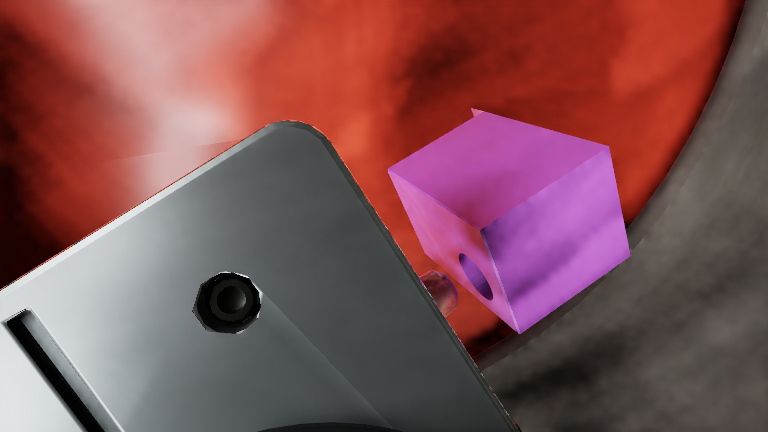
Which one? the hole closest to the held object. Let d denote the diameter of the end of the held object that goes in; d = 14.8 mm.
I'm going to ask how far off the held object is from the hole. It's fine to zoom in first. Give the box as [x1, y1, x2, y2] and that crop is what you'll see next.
[410, 200, 530, 320]
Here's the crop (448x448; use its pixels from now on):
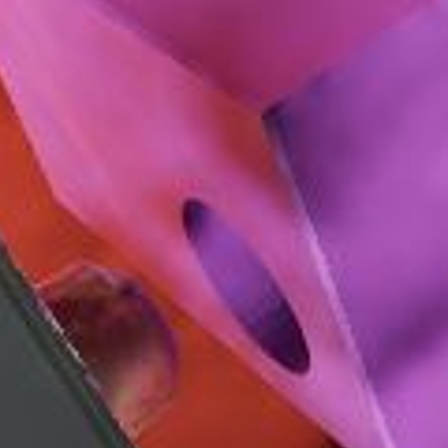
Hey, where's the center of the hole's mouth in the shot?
(244, 286)
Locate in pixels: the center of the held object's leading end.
(156, 311)
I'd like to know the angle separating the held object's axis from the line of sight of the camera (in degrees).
79 degrees
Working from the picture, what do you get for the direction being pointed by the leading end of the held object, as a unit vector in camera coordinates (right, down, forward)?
[0.84, -0.52, 0.16]
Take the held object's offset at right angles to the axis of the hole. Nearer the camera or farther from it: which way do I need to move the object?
Farther from it.
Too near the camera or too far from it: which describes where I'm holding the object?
Too near the camera.
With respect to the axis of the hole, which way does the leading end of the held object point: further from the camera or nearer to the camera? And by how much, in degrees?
nearer, 1 degree
